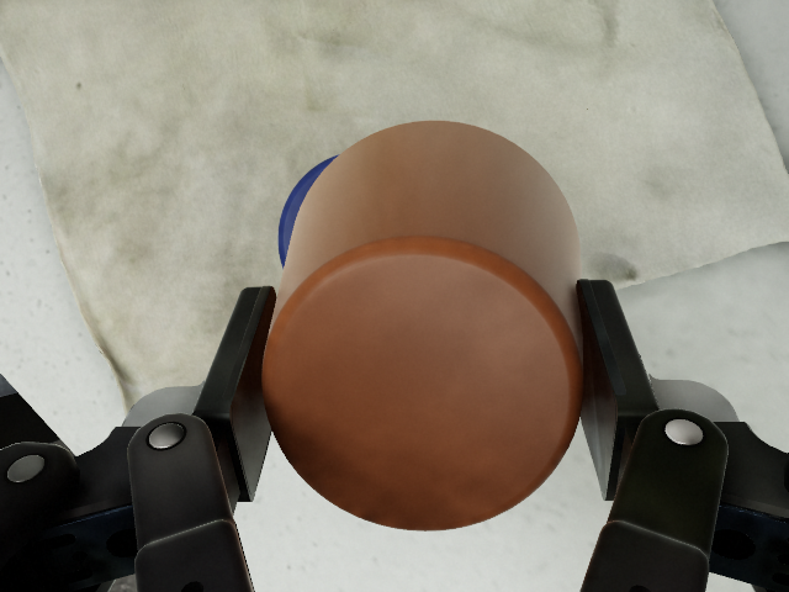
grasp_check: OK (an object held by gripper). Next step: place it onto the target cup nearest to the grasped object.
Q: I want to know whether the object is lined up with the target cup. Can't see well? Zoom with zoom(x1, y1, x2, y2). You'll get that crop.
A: zoom(170, 0, 660, 490)
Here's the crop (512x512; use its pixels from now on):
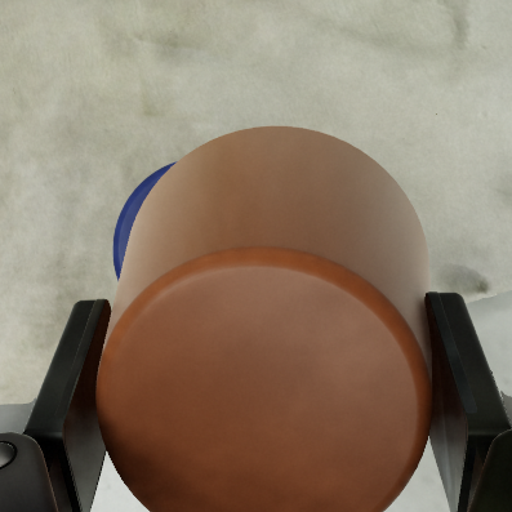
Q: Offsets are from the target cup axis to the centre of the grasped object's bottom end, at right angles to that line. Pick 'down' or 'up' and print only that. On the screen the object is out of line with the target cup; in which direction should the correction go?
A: up
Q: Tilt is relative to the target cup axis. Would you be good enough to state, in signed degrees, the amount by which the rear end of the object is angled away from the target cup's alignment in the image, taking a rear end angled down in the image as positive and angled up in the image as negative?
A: +17°
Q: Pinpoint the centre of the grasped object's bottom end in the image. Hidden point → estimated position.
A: [275, 278]
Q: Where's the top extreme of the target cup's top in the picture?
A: [202, 156]
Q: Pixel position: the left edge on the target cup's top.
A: [112, 249]
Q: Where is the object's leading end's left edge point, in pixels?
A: [127, 278]
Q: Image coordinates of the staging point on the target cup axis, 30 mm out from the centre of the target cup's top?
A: [188, 240]
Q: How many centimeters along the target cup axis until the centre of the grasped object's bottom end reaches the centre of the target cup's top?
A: Unclear from nearly end-on: roughly 1.40 to 3.70 cm. A look from the side would settle it.
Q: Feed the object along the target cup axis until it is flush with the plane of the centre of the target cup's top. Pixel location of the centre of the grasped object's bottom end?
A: [276, 280]
